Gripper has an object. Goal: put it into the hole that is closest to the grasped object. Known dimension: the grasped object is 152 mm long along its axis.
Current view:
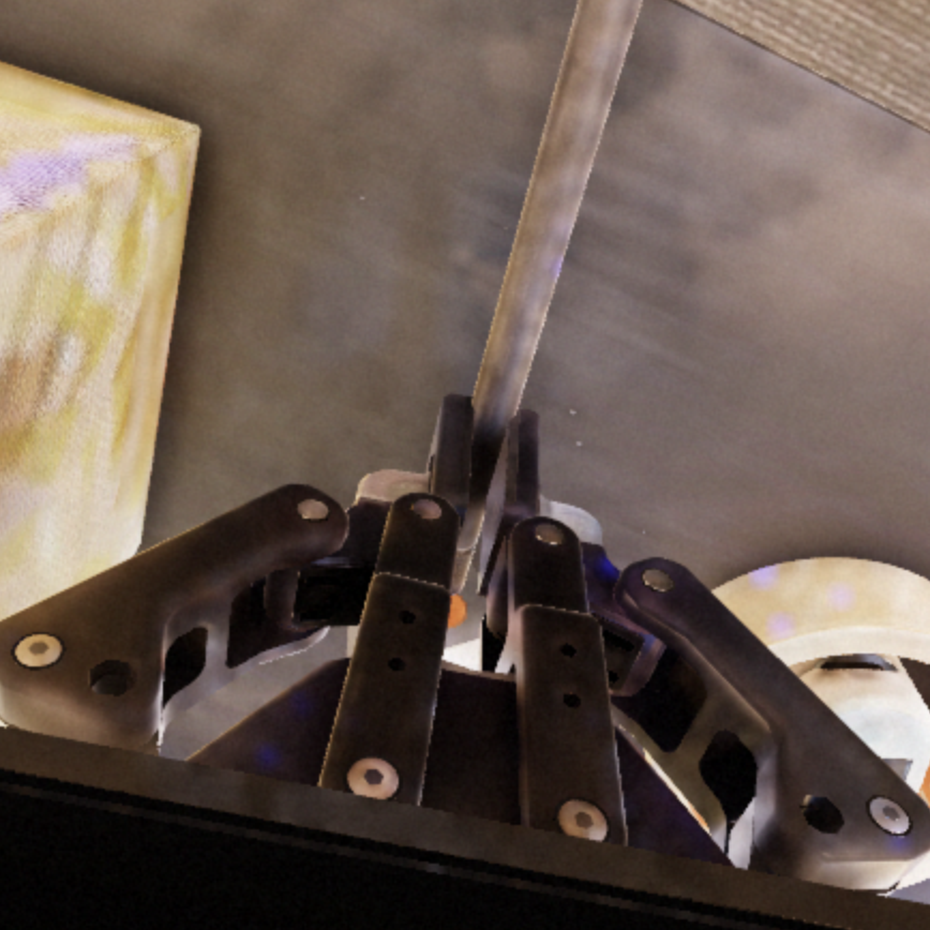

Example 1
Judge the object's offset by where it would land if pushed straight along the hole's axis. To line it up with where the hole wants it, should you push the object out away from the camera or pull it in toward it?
Pull in
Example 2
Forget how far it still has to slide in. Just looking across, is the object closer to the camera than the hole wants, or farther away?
farther away
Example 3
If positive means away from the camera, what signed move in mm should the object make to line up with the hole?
-4.8 mm
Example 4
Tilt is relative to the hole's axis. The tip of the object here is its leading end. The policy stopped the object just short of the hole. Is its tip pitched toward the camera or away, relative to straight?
Its tip is pitched toward the camera.
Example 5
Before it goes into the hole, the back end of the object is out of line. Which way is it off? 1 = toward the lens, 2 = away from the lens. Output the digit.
2
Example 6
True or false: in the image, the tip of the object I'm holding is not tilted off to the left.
False
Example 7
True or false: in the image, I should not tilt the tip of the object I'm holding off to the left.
True
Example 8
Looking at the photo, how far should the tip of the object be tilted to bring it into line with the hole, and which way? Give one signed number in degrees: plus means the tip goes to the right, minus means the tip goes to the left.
5°
